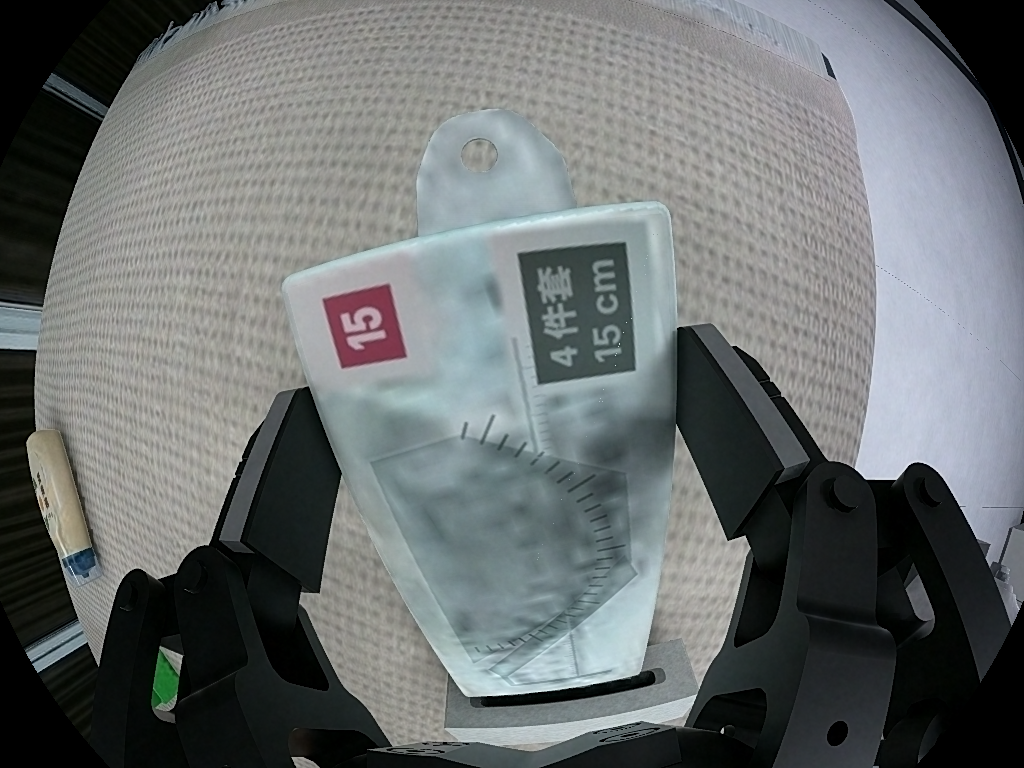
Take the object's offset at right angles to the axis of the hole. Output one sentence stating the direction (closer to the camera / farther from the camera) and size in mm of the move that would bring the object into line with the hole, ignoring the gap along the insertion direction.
Move it 3.3 mm closer to the camera.
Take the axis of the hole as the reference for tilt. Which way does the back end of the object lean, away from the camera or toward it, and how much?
Away from the camera, 2 degrees.
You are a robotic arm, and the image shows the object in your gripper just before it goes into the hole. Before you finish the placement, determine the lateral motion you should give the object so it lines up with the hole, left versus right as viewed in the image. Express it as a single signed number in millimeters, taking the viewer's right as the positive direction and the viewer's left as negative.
+6.5 mm
